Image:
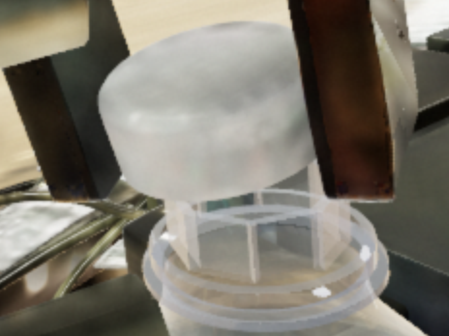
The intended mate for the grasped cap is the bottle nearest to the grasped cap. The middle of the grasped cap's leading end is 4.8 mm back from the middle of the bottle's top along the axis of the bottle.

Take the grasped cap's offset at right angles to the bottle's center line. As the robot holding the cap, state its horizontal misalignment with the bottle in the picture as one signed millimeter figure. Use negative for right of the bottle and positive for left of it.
+3.0 mm
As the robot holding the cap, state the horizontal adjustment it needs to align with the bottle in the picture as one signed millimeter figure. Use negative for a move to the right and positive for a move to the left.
-3.0 mm
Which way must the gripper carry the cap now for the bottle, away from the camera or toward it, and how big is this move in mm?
Toward the camera, 2.7 mm.
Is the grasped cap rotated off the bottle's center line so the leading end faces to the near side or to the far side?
Far side
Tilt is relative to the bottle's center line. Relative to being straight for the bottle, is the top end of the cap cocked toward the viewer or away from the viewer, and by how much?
Toward the viewer, 5°
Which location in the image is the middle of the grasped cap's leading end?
(224,142)
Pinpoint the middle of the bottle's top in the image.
(253,184)
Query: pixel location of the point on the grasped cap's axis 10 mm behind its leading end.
(204,73)
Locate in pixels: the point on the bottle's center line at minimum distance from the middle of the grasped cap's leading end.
(250,149)
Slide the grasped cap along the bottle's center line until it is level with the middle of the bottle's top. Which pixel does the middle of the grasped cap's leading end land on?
(227,176)
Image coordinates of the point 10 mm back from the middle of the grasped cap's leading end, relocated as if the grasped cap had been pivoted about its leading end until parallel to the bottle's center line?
(217,68)
